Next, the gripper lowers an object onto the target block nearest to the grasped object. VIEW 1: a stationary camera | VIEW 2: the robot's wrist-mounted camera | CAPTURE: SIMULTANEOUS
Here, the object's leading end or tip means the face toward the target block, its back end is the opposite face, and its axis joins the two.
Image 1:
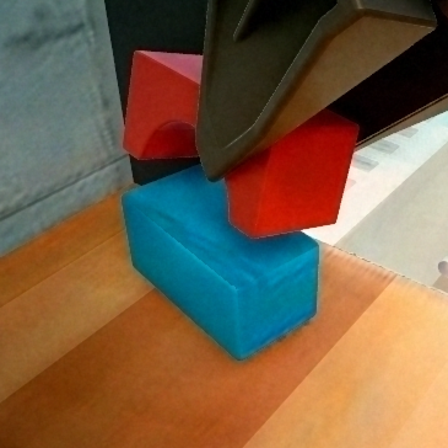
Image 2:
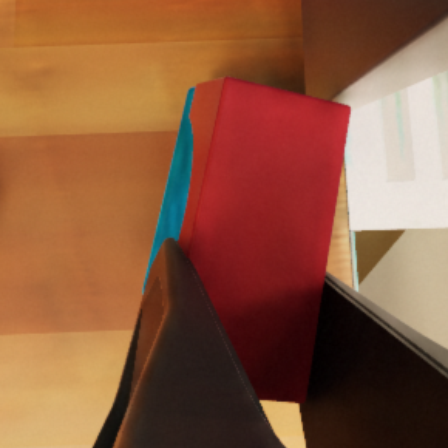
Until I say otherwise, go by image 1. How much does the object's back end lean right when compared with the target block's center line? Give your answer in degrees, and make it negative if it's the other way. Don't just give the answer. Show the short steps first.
Leading end at (226, 186)
10 mm back along its center line: (232, 153)
If it were straight, that would be at (224, 155)
The difference has a component of 8.6 px right
At about 3.74 px/mm, that's 8.6 / 3.74 = 2.3 mm
Its back end leans asin(2.3 / 10) = 13° that way, so its leading end points left
So: 13
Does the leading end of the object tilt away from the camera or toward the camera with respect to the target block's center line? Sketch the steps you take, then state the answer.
Leading end at (226, 186)
10 mm back along its center line: (232, 153)
If it were straight, that would be at (224, 155)
The difference has a component of 3.5 px away from the camera
At about 1.87 px/mm, that's 3.5 / 1.87 = 1.9 mm
Its back end leans asin(1.9 / 10) = 11° that way, so its leading end points toward the camera
So: toward
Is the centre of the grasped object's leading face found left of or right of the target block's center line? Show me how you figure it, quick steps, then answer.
Leading end at (226, 186), target block at (217, 216)
Gap along the axis ≈ 9.7 mm
Pushed straight on, it lands at (228, 214)
Its miss has a component of 11.0 px right
Scale that way ≈ 3.57 px/mm
Offset = 11.0 / 3.57 = 3.1 mm
So: right
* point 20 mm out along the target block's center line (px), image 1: (212, 155)
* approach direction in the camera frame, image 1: [-0.09, 0.80, 0.59]
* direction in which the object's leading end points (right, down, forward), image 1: [-0.26, 0.89, 0.36]
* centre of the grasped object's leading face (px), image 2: (226, 212)
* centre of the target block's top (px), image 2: (218, 200)
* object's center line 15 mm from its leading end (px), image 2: (244, 224)
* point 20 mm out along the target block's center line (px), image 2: (214, 211)
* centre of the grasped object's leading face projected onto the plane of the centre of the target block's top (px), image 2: (227, 207)
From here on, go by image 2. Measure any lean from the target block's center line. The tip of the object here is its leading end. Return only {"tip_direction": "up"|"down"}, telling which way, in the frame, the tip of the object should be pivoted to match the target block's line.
{"tip_direction": "down"}
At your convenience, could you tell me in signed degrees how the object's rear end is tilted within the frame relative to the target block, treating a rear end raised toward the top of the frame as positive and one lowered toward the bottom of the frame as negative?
-2°
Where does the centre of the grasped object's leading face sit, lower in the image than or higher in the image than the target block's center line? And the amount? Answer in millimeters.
lower, 1.8 mm
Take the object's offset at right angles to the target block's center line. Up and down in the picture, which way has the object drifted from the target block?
Down
